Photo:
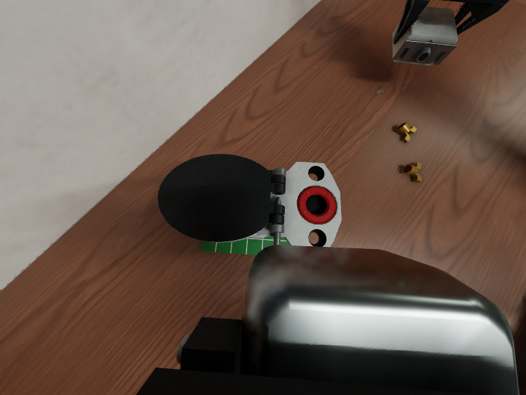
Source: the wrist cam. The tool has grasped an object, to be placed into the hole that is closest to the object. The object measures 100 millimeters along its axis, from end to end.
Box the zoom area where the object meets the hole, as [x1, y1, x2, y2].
[220, 160, 320, 260]
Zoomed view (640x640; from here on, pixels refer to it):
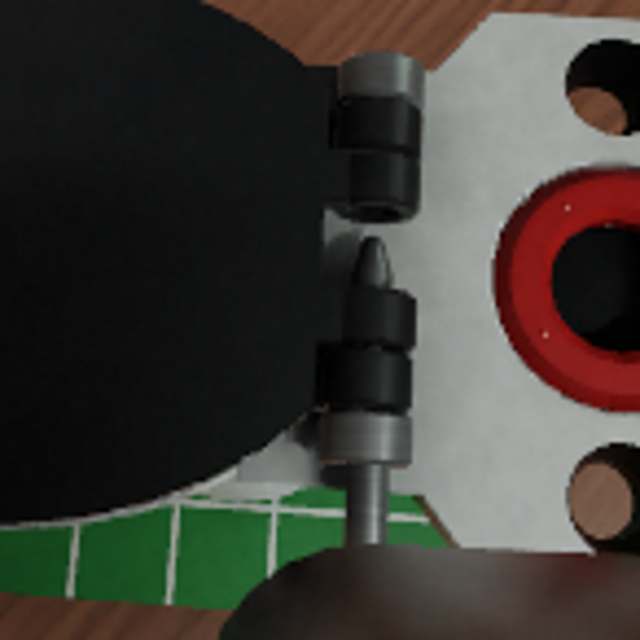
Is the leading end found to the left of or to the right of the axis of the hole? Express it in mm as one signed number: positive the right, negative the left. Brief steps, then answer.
Leading end at (373, 235), hole at (375, 213)
Gap along the axis ≈ 2.9 mm
Pushed straight in, it lands at (374, 216)
Its miss has a component of 0.8 px to the left
Scale that way ≈ 6.84 px/mm
Offset = 0.8 / 6.84 = 0.1 mm
Final answer: -0.1
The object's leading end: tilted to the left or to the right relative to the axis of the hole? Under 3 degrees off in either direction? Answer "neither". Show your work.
Leading end at (373, 235)
30 mm back along its center line: (368, 443)
If it were straight, that would be at (364, 443)
The difference has a component of 4.0 px to the right
At about 7.19 px/mm, that's 4.0 / 7.19 = 0.6 mm
Its back end leans asin(0.6 / 30) = 1° that way, so its leading end points to the left
Final answer: neither
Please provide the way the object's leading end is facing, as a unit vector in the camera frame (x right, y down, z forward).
[0.05, -0.97, 0.24]
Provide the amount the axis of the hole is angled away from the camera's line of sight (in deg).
75 degrees
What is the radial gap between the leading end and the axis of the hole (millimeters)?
1.6 mm
